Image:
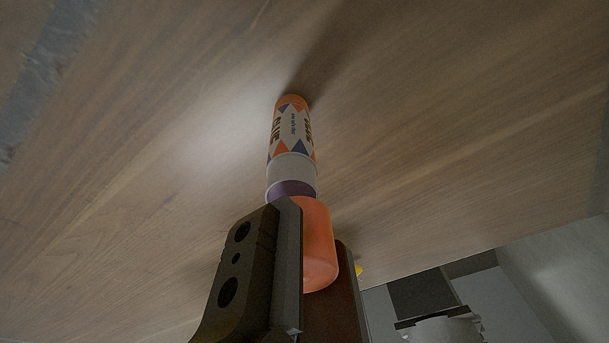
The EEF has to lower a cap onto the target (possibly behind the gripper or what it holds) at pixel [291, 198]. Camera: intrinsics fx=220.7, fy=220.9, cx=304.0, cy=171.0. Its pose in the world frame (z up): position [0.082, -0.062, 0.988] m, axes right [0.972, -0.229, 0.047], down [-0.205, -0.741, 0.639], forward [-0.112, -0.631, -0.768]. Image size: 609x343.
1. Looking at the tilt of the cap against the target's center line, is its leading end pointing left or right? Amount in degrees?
0°

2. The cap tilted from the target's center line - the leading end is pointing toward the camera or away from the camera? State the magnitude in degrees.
away, 2°

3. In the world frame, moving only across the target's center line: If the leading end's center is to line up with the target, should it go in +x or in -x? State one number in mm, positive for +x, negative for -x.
-2.4

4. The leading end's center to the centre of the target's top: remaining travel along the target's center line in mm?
11.4 mm

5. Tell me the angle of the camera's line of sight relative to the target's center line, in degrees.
47°

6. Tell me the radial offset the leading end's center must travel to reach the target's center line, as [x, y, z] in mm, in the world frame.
[-2.4, 0.8, 0.0]

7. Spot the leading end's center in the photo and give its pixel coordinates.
(297, 218)

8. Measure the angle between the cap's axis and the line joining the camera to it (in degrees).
50°

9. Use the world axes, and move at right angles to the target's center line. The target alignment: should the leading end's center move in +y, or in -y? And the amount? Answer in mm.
+y, 0.8 mm

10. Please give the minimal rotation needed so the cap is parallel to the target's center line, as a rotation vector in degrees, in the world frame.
[2, -1, 0]

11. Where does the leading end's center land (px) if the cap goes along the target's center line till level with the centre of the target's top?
(297, 198)

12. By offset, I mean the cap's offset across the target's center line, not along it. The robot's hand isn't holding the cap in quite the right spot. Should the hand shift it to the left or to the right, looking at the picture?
It should shift it to the left.

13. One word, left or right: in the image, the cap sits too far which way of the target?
right

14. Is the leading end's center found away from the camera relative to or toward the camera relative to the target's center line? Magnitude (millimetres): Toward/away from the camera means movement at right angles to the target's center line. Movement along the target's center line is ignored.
away, 0.2 mm
